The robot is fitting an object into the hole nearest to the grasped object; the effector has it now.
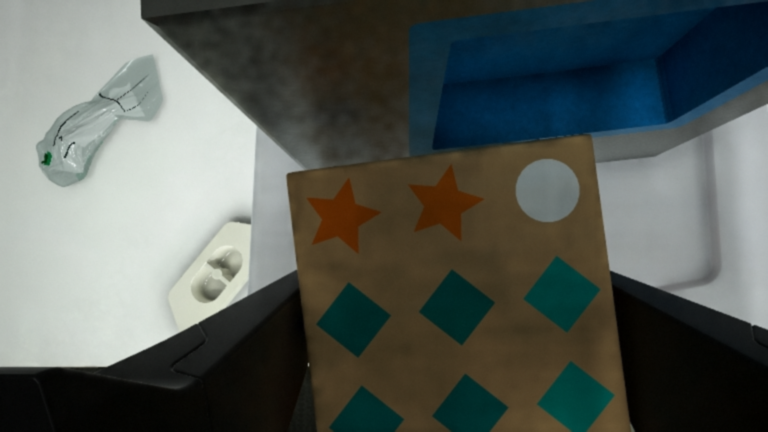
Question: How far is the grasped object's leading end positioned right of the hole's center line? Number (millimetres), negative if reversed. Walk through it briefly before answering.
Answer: Leading end at [428, 167], hole at [591, 95]
Gap along the axis ≈ 5.7 mm
Pushed straight in, it lands at [425, 145]
Its miss has a component of 168.5 px left
Scale that way ≈ 4.69 px/mm
Offset = 168.5 / 4.69 = 35.9 mm
=> -35.9
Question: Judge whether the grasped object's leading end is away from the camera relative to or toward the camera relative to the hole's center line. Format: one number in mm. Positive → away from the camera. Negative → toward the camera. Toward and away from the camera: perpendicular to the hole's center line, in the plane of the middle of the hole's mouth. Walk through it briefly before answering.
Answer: Leading end at [428, 167], hole at [591, 95]
Gap along the axis ≈ 5.7 mm
Pushed straight in, it lands at [425, 145]
Its miss has a component of 20.8 px away from the camera
Scale that way ≈ 1.25 px/mm
Offset = 20.8 / 1.25 = 16.6 mm
=> 16.6
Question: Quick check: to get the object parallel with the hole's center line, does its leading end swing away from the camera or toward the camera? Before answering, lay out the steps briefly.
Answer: If it were straight, the object would be seen about 78° from end-on
It's seen about 84° from end-on
Its rear end leans 84 - 78 = 6° away from the camera, so its leading end points toward the camera
=> Away
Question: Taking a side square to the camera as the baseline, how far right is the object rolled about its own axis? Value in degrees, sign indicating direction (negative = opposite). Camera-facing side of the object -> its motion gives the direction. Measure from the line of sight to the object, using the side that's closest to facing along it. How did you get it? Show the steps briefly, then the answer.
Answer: Across its leading end, its midline runs from [312, 182] to [546, 153]
Square to the camera, that would run from [313, 182] to [548, 151]
So it's rolled about 4° right
=> 4
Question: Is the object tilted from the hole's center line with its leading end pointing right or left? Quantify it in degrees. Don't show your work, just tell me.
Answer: 0°
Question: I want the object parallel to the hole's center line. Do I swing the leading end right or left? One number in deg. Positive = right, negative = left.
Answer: 0
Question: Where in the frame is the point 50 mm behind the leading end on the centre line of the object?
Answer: [453, 371]
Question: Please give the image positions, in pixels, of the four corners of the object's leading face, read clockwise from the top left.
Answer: [283, 168], [594, 129], [517, 167], [329, 190]
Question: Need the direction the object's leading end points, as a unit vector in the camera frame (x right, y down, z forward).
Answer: [-0.12, -0.99, 0.02]
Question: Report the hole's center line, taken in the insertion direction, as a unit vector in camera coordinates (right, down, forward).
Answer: [-0.10, -0.99, 0.12]
